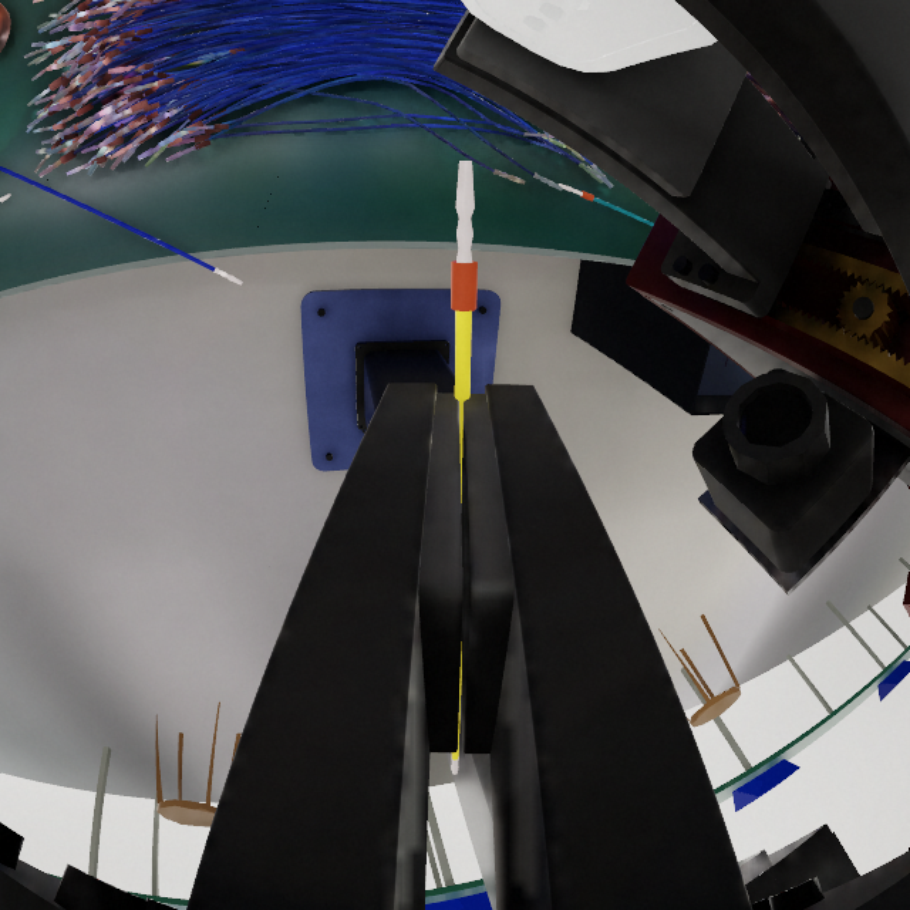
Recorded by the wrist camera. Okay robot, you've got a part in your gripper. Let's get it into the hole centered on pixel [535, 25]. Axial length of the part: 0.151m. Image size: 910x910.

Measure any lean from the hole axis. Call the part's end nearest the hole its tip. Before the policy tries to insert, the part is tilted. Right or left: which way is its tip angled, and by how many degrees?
Left, 25 degrees

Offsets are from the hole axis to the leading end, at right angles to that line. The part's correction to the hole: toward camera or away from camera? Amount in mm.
Toward camera, 6.9 mm.

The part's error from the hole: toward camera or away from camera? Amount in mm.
Away from camera, 6.9 mm.

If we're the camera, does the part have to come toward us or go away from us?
toward us

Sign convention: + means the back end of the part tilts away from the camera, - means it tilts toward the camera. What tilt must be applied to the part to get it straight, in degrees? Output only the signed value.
-5

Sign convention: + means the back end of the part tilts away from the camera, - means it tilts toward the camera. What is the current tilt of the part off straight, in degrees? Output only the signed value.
+5
